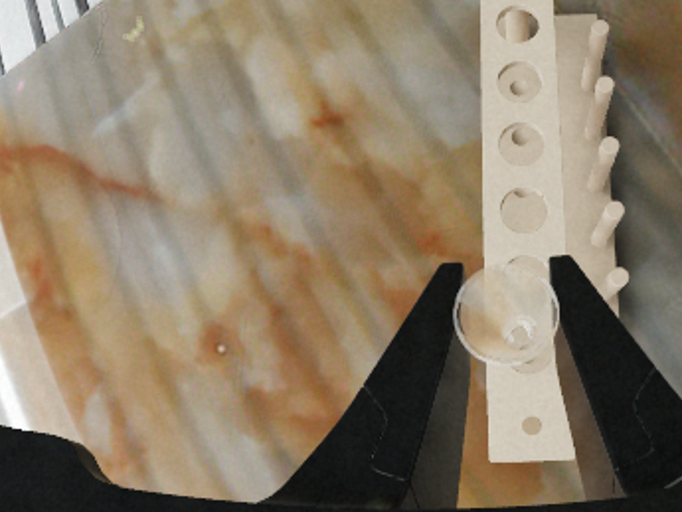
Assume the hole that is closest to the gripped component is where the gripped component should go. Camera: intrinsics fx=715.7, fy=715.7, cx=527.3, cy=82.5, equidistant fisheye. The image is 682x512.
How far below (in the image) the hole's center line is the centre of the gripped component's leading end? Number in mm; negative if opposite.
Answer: -6

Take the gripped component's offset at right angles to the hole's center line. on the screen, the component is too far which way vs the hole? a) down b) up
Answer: b

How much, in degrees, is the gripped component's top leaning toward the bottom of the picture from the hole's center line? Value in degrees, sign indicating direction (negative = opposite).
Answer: 2
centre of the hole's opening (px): (529, 349)
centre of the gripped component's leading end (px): (521, 333)
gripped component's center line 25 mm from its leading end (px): (520, 331)
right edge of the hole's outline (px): (553, 349)
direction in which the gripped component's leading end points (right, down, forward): [0.00, 0.36, 0.93]

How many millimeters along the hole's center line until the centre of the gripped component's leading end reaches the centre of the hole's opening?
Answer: Hard to tell when looking along the axis: roughly 0 to 12 mm. A side view would help.
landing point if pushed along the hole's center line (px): (521, 333)
